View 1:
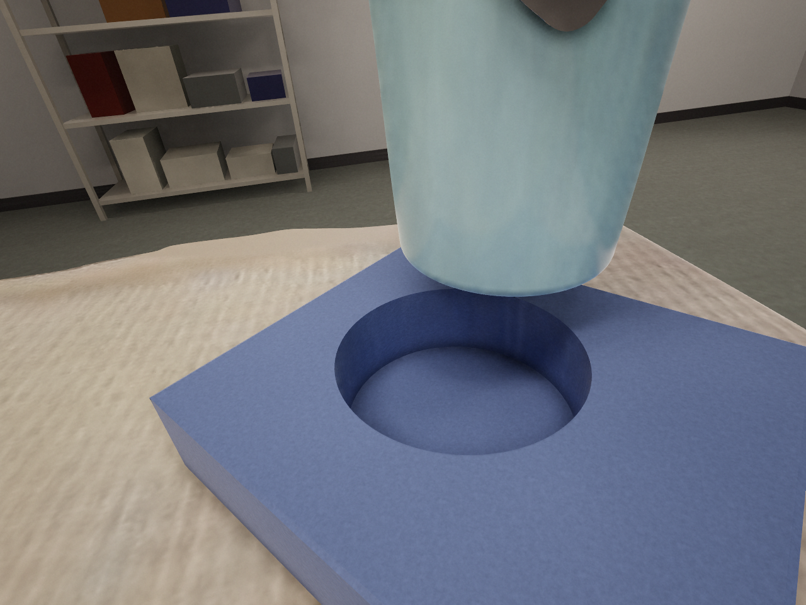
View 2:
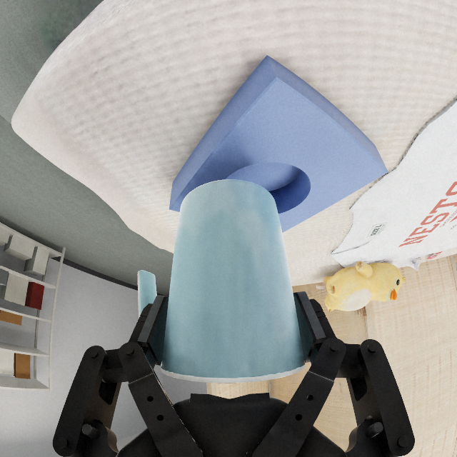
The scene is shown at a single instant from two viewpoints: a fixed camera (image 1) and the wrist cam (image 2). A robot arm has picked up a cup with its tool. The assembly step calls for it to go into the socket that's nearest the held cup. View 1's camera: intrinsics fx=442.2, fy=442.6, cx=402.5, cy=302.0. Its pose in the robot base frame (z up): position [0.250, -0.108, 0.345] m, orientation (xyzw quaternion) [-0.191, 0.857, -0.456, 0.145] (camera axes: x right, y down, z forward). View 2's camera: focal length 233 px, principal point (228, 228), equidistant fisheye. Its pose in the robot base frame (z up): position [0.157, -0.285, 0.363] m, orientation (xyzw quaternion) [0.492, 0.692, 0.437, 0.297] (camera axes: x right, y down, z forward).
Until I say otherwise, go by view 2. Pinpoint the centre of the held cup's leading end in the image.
(227, 206)

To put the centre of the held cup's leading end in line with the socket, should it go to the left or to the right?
right

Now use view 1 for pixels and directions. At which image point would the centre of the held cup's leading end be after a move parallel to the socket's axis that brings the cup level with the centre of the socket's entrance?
(498, 299)

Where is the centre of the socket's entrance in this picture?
(457, 352)

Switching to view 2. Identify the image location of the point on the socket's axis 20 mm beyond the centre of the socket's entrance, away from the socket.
(267, 215)

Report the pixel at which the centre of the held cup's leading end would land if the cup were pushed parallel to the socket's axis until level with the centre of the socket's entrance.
(227, 183)

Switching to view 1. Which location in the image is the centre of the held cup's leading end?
(501, 248)

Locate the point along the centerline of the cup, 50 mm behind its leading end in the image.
(513, 78)

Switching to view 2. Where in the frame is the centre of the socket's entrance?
(265, 193)

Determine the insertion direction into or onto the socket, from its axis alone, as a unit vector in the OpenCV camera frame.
[-0.02, -0.90, 0.44]

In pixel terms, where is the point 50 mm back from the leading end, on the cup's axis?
(230, 277)

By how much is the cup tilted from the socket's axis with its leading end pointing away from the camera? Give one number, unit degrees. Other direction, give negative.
1

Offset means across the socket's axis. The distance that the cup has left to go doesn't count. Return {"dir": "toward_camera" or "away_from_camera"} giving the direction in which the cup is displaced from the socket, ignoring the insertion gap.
{"dir": "toward_camera"}

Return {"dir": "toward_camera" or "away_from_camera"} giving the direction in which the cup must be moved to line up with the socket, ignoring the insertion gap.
{"dir": "away_from_camera"}

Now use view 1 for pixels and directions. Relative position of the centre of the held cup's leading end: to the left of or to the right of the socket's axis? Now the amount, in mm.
right, 13 mm
